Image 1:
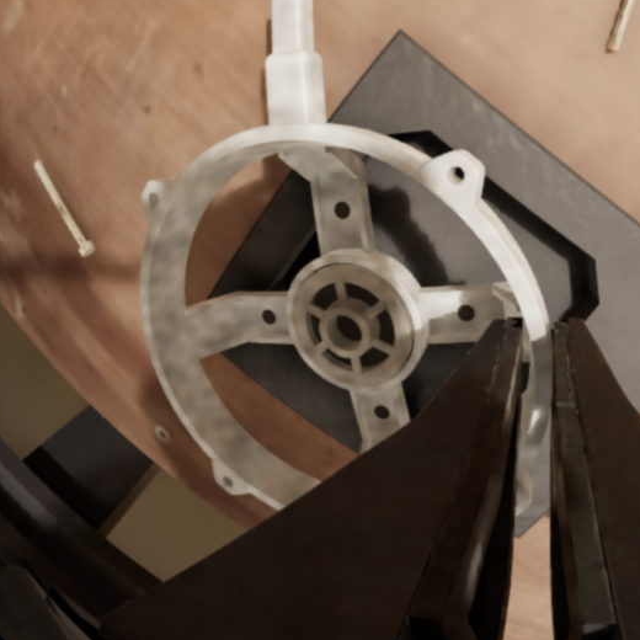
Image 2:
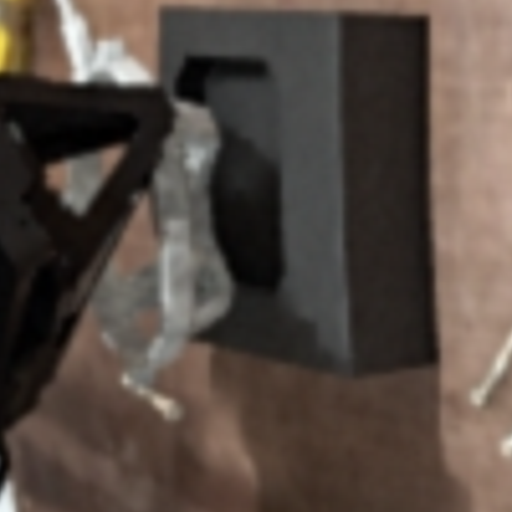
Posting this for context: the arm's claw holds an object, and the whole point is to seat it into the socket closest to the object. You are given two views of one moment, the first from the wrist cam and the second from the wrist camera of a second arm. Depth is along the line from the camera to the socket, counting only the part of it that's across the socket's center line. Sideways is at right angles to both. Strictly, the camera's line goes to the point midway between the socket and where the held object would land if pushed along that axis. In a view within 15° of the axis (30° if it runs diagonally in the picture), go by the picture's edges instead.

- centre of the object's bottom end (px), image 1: [363, 314]
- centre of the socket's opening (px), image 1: [428, 303]
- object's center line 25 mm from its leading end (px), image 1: [321, 354]
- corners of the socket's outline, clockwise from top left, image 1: [401, 107], [620, 278], [461, 459], [251, 313]
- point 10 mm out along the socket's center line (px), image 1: [425, 318]
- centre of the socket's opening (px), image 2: [226, 174]
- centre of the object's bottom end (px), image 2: [191, 205]
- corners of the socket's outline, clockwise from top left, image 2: [174, 53], [279, 60], [287, 302], [180, 280]
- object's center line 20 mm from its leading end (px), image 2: [137, 212]
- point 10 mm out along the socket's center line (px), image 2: [201, 175]
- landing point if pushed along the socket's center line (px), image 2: [209, 204]
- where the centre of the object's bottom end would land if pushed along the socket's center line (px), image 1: [369, 303]

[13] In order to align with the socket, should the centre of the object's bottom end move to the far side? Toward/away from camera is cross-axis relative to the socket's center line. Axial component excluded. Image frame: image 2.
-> no

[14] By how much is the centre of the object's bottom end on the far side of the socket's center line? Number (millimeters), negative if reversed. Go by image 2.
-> +12

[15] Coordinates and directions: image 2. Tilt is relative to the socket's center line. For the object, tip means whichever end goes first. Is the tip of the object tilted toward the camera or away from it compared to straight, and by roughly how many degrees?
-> Toward the camera, 8°

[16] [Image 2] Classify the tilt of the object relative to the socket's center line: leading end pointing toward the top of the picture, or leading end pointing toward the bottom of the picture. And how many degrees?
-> up, 3 degrees

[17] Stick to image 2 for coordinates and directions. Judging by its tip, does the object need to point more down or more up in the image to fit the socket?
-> down

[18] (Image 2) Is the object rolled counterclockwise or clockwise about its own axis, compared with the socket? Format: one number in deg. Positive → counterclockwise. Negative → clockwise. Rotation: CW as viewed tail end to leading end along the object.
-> 0

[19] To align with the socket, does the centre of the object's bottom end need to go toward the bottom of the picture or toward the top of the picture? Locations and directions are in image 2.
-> up

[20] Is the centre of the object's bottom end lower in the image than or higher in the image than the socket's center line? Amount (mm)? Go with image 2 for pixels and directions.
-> lower, 8 mm
